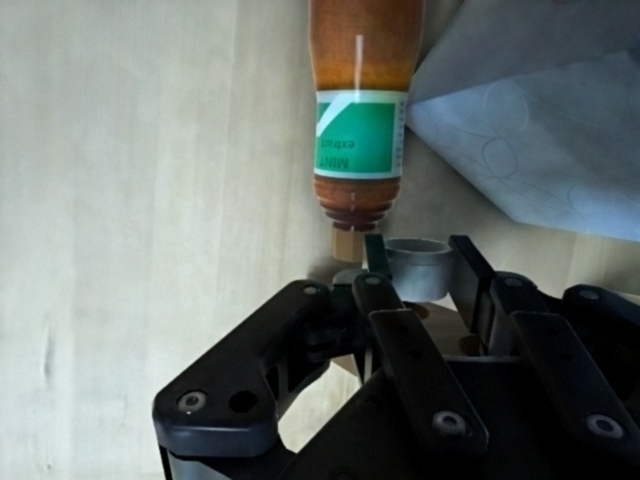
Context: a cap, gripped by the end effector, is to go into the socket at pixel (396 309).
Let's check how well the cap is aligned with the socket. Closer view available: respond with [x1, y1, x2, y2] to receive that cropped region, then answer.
[300, 180, 520, 400]
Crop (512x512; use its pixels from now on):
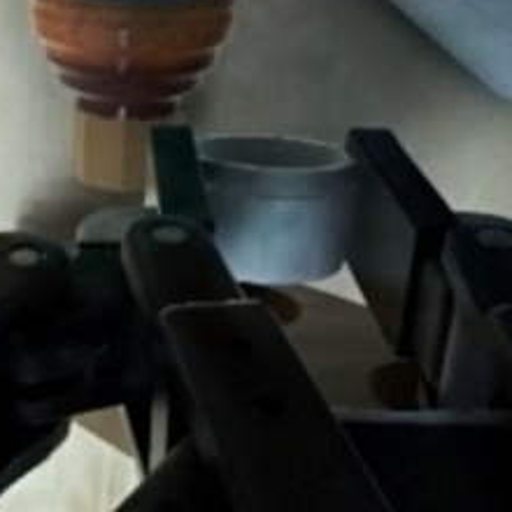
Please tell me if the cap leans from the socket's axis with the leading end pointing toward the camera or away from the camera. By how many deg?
1.5° away
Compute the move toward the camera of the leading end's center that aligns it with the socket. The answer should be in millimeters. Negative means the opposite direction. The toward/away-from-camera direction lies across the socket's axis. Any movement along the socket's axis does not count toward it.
-19.2
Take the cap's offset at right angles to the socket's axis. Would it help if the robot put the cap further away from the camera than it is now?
Yes
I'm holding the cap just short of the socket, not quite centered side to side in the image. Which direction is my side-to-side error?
Rightward.
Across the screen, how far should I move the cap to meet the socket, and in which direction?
6.0 mm to the left
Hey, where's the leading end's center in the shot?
[259, 261]
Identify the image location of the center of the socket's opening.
[223, 301]
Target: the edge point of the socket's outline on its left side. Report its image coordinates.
[146, 294]
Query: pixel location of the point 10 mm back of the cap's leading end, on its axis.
[263, 205]
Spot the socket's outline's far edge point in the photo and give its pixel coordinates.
[226, 279]
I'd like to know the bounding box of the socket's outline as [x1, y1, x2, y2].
[146, 278, 302, 329]
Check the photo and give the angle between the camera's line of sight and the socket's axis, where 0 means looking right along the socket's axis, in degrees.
71.4
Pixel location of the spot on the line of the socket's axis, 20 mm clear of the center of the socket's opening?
[230, 203]
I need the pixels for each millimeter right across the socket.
5.2
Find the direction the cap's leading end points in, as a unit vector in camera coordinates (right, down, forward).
[-0.02, 0.98, 0.19]
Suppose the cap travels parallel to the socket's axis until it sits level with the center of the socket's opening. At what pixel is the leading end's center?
[254, 340]
